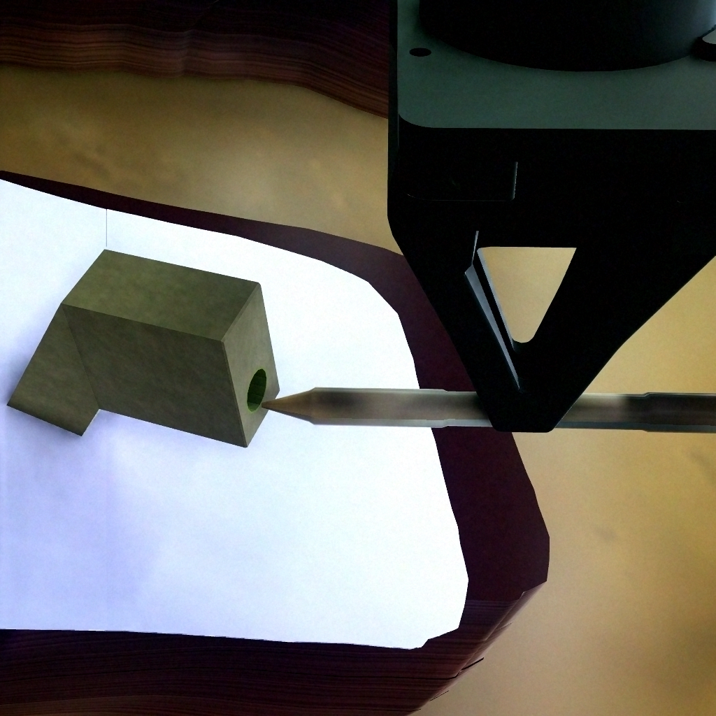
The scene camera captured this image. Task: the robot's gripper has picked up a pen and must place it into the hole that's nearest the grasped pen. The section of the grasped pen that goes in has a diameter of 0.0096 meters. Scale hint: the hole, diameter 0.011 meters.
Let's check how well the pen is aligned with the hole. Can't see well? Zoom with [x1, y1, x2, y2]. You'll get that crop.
[240, 310, 400, 470]
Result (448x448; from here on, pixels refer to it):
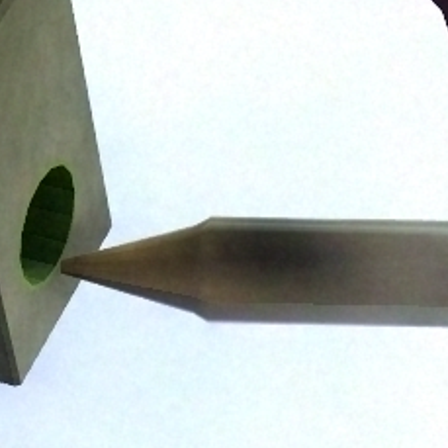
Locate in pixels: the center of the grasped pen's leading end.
(61, 266)
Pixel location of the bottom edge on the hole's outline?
(32, 285)
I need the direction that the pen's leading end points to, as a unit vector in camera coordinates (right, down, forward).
[-1.00, -0.02, 0.01]
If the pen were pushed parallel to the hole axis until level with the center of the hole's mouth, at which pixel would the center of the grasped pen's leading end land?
(49, 263)
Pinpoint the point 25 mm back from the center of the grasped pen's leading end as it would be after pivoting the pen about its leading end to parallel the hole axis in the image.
(321, 332)
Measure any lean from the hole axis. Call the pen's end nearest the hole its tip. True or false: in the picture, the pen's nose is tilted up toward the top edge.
False
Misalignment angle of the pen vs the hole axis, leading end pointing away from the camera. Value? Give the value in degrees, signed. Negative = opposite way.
-16
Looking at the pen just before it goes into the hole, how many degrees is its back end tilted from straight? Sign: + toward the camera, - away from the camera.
-16°
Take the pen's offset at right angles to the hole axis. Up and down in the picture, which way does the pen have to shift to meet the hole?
Up
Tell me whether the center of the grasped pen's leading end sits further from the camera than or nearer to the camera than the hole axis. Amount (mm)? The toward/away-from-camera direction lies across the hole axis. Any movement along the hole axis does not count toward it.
further, 3 mm
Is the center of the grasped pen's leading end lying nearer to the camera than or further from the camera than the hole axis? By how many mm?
further, 3 mm
